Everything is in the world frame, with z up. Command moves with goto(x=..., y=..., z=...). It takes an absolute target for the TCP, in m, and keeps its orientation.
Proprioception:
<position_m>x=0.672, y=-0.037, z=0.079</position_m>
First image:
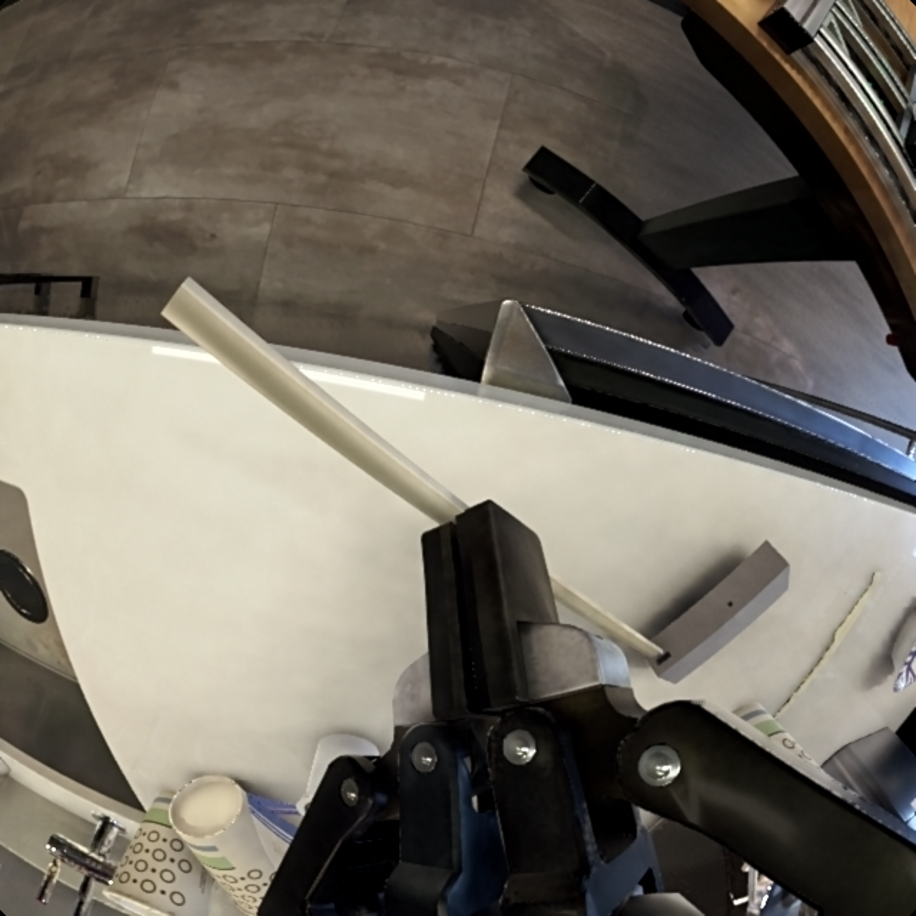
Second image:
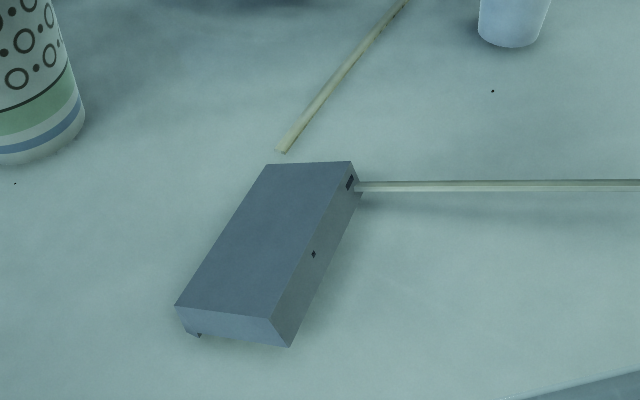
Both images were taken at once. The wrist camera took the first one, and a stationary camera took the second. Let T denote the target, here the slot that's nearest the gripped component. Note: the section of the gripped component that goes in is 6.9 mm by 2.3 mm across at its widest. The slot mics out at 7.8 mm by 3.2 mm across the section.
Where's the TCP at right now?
x=0.672, y=-0.037, z=0.079
